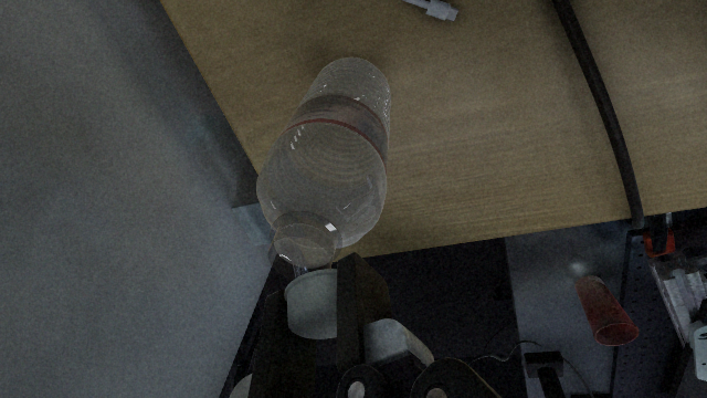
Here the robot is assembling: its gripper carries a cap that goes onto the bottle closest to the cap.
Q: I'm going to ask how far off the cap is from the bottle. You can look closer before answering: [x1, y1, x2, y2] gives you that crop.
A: [250, 150, 450, 350]
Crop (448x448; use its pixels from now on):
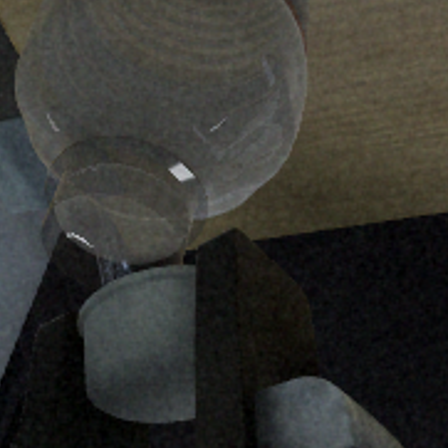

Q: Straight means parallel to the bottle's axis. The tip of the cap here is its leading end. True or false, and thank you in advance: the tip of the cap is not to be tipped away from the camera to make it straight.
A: False

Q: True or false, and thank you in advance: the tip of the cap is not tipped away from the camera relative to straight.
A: True

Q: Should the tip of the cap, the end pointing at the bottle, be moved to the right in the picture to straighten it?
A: Yes

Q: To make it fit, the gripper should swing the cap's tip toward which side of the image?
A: Right
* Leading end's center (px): (170, 313)
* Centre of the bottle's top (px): (121, 216)
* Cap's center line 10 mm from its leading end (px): (175, 374)
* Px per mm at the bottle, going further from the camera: 3.8
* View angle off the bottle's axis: 47°
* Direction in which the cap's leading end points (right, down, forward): [-0.14, -0.72, 0.68]

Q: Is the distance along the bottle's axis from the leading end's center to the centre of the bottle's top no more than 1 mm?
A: No
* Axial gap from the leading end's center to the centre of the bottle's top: 20 mm
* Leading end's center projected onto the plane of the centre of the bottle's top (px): (189, 223)
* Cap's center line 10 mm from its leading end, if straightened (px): (158, 368)
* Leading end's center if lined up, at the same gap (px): (93, 305)
